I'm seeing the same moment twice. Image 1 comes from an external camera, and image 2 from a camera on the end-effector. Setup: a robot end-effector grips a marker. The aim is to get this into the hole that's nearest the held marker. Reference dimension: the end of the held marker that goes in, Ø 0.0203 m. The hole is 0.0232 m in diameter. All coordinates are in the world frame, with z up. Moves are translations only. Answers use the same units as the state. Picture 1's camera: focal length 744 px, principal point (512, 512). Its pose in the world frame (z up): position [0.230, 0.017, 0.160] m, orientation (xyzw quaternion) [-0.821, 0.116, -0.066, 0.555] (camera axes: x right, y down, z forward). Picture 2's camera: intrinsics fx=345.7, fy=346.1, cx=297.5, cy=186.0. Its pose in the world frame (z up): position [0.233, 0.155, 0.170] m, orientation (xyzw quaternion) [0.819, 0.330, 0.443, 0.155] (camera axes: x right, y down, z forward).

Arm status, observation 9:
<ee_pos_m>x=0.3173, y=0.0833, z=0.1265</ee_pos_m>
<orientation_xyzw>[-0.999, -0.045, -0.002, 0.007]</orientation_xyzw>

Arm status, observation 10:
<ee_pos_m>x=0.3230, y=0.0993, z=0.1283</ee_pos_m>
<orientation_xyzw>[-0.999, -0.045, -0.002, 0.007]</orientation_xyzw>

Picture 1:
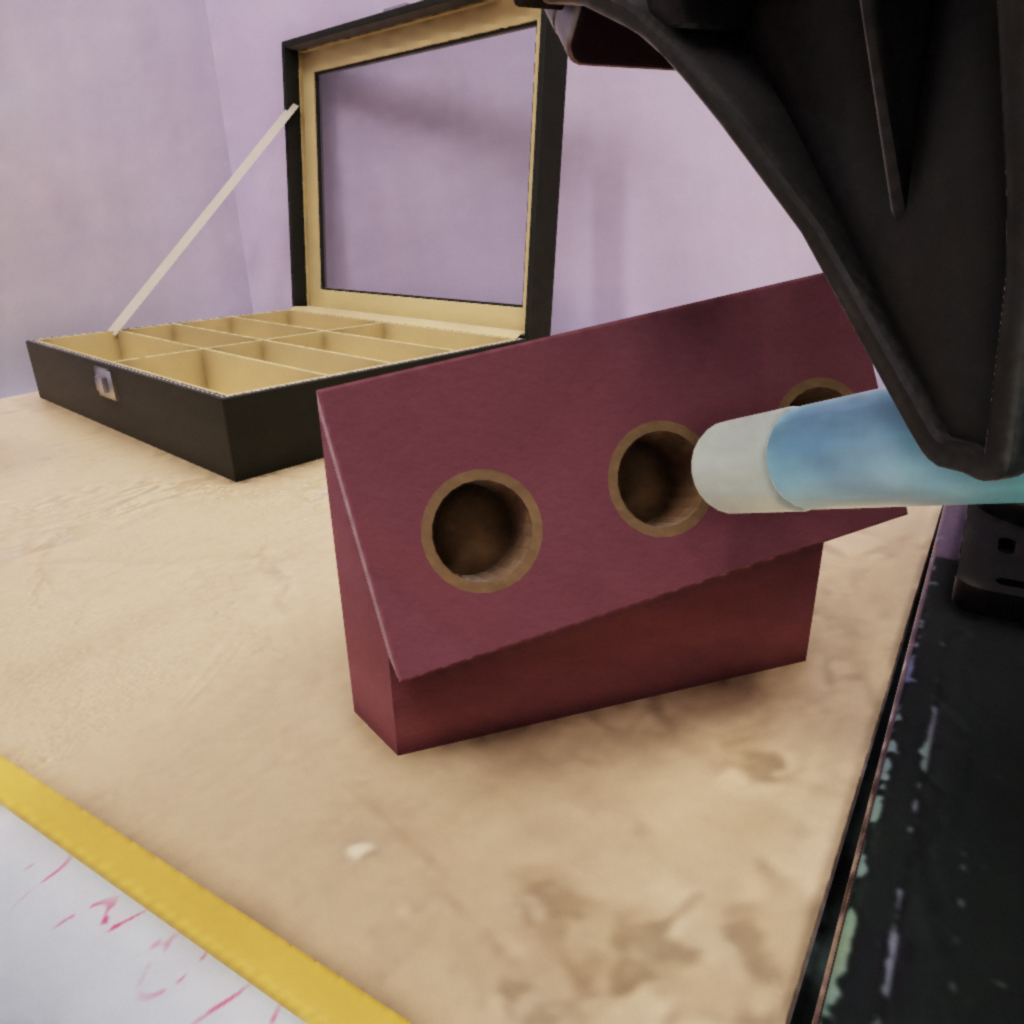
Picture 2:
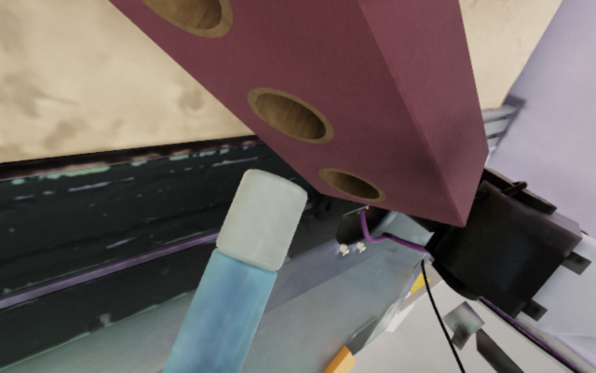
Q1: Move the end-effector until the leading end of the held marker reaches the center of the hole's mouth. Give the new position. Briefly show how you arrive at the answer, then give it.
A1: Now at x=0.3230, y=0.0993, z=0.1283
Move by x=-0.0072, y=0.0161, z=-0.0072
x: 0.3230 - 0.0072 = 0.3158
y: 0.0993 + 0.0161 = 0.1154
z: 0.1283 - 0.0072 = 0.1211
So: x=0.3158, y=0.1154, z=0.1211
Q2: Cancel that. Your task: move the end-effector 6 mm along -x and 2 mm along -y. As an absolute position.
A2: x=0.3170, y=0.0973, z=0.1283
